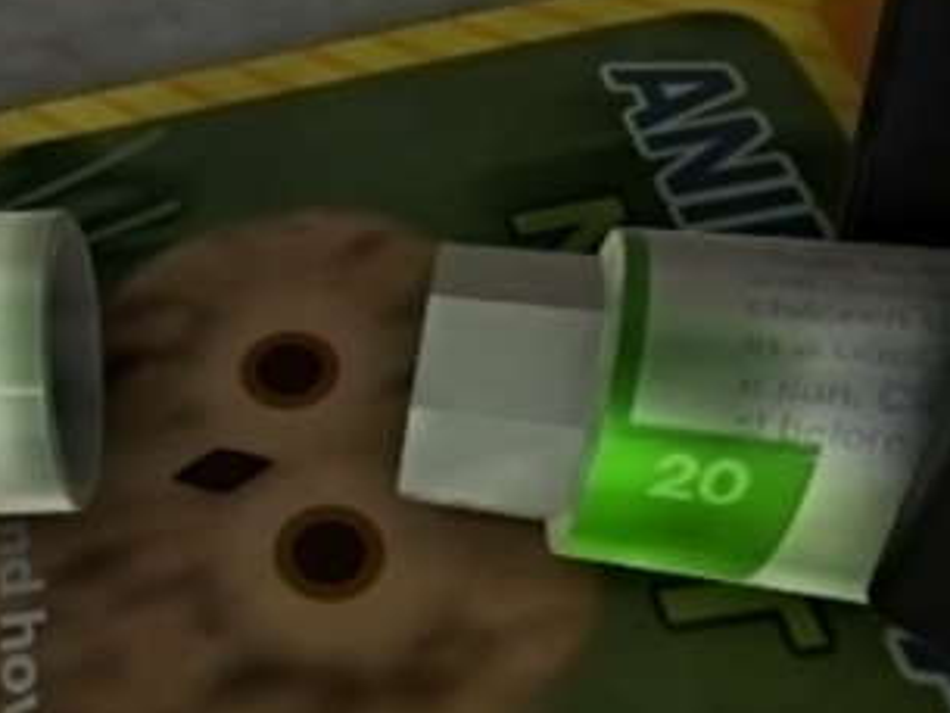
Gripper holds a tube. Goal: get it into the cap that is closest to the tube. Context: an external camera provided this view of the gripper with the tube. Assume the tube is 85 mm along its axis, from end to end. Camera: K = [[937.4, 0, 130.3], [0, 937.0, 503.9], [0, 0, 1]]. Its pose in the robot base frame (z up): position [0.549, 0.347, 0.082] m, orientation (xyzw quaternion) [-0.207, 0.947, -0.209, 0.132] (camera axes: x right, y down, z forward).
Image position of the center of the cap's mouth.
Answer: (78, 363)

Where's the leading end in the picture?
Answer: (417, 376)

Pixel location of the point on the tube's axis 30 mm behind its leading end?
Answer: (787, 418)

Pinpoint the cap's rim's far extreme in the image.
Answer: (100, 364)

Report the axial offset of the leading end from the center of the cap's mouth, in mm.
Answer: 32.0 mm

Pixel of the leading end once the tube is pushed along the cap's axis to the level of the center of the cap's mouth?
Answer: (78, 387)

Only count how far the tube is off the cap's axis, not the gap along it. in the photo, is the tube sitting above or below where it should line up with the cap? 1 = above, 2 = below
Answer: 2

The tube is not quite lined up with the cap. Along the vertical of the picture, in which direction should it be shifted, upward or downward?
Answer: Upward

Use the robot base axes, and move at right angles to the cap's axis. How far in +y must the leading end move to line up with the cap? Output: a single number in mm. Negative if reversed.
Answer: -1.9

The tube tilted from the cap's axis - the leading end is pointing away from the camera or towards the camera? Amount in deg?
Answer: Away, 10.1°

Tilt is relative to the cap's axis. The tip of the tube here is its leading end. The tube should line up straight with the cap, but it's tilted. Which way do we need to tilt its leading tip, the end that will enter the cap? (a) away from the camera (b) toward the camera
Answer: b

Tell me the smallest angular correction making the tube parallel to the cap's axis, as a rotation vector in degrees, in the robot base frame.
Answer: [1, -3, 13]

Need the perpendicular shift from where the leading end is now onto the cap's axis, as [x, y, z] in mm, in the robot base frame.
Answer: [0.8, -1.9, 1.1]

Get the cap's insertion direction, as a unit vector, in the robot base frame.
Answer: [0.91, 0.41, 0.03]

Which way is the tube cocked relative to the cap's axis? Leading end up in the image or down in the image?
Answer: Up

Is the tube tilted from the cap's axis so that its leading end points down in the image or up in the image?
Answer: Up

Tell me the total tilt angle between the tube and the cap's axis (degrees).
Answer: 13.3°
